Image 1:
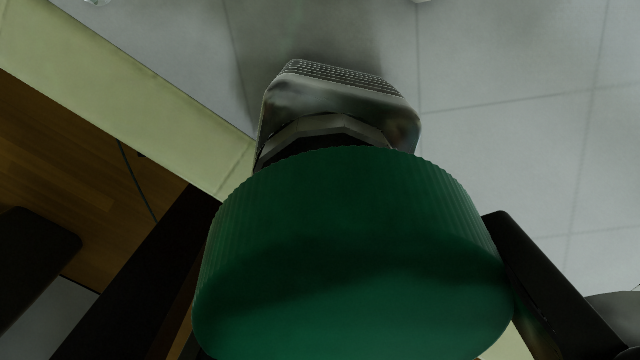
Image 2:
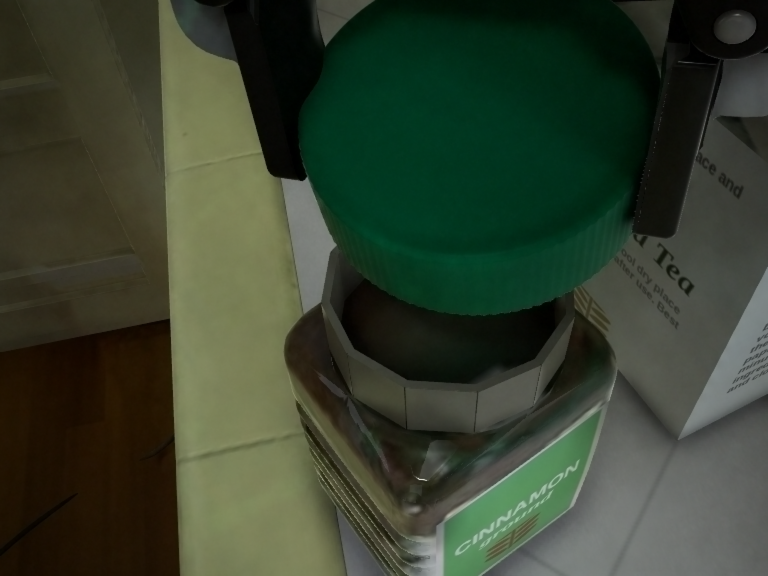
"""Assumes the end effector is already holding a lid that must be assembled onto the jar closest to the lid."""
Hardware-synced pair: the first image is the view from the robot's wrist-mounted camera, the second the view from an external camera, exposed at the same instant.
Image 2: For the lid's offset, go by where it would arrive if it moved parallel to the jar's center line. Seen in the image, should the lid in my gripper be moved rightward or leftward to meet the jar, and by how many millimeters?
Leftward, 6 mm
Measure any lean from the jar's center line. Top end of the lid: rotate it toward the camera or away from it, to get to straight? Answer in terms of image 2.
Away
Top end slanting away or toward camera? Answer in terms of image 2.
toward
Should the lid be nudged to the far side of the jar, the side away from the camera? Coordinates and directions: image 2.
No
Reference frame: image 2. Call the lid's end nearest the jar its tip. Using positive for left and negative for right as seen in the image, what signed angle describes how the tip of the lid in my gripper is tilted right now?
-6°
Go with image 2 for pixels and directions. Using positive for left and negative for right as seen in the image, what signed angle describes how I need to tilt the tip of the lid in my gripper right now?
6°
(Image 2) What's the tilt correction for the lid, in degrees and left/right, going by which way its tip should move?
6° left
